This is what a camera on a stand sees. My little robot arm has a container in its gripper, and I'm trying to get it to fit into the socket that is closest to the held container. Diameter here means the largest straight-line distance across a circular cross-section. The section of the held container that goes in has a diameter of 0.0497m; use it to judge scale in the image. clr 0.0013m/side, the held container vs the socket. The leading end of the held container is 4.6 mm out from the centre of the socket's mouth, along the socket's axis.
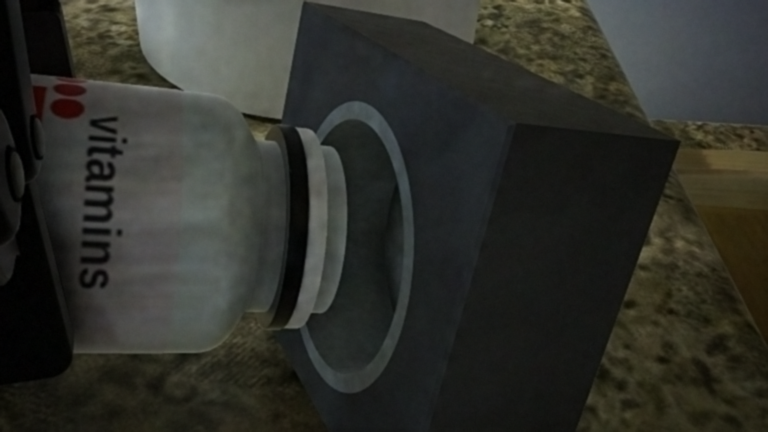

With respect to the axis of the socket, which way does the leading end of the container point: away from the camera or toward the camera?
toward
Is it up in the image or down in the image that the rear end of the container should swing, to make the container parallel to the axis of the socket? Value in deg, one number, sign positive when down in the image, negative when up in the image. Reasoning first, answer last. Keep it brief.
Leading end at [322, 229]
50 mm back along its center line: [59, 214]
If it were straight, that would be at [60, 220]
The difference has a component of 6.5 px up in the image
At about 5.56 px/mm, that's 6.5 / 5.56 = 1.2 mm
Its rear end leans asin(1.2 / 50) = 1° that way, so its leading end points down in the image
So: +1
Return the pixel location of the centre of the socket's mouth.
[342, 245]
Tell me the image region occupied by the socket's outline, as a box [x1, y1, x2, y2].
[296, 118, 403, 374]
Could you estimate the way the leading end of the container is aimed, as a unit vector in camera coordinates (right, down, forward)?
[0.94, 0.06, 0.33]
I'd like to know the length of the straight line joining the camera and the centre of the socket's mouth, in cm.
16.7 cm
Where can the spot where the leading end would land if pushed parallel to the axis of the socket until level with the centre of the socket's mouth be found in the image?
[343, 230]
